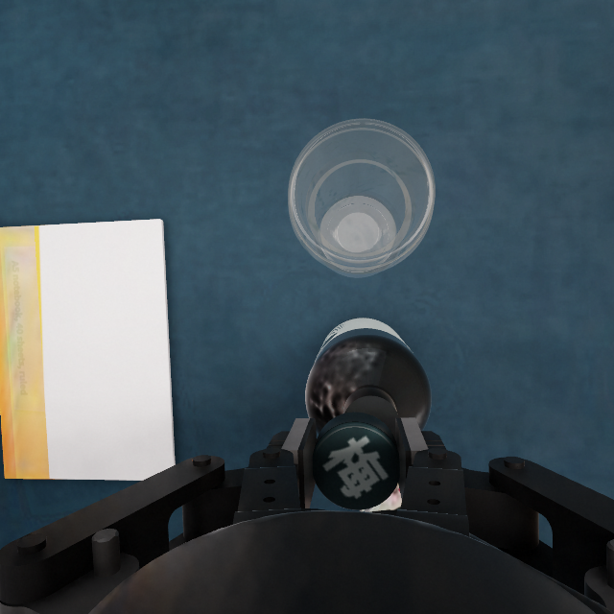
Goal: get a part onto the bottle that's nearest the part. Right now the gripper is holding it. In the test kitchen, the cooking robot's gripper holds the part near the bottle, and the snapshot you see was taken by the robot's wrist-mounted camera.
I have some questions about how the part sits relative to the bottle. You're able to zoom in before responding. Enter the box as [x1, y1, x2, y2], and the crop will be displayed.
[280, 370, 440, 530]
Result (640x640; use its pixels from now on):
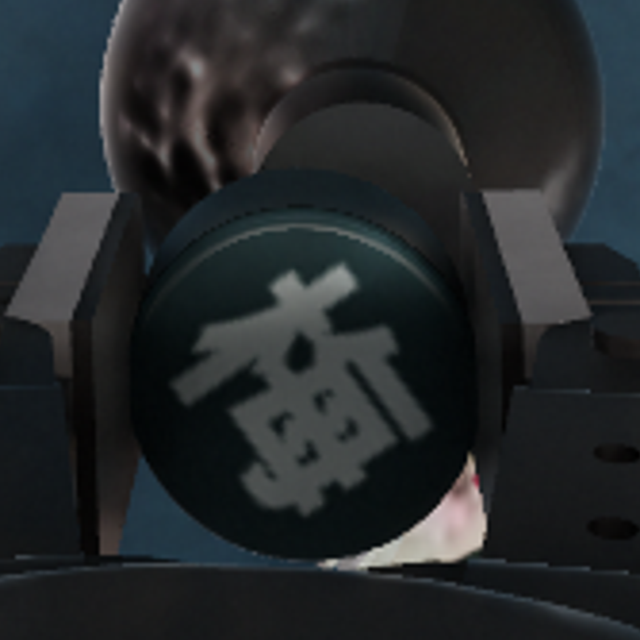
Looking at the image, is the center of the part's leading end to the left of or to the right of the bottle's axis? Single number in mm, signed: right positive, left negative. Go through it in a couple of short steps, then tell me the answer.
Leading end at [303, 331], bottle at [363, 215]
Gap along the axis ≈ 32.6 mm
Pushed straight on, it lands at [302, 229]
Its miss has a component of 61.9 px left
Scale that way ≈ 9.5 px/mm
Offset = 61.9 / 9.5 = 6.5 mm
Answer: -6.5
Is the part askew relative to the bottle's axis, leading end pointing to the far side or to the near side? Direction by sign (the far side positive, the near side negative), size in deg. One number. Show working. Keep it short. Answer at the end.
Leading end at [303, 331]
10 mm back along its center line: [302, 368]
If it were straight, that would be at [303, 370]
The difference has a component of 1.6 px to the near side
At about 11.65 px/mm, that's 1.6 / 11.65 = 0.1 mm
Its back end leans asin(0.1 / 10) = 1° that way, so its leading end points to the far side
Answer: 1
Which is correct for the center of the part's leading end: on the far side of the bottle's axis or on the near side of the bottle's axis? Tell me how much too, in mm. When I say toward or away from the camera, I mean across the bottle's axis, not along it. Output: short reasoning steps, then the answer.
Leading end at [303, 331], bottle at [363, 215]
Gap along the axis ≈ 32.6 mm
Pushed straight on, it lands at [302, 229]
Its miss has a component of 11.1 px to the far side
Scale that way ≈ 9.41 px/mm
Offset = 11.1 / 9.41 = 1.2 mm
Answer: far side, 1.2 mm
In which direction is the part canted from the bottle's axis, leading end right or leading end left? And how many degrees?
right, 1°
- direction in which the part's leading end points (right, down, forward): [0.10, -0.03, 0.99]
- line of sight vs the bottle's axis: 16°
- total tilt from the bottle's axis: 1°
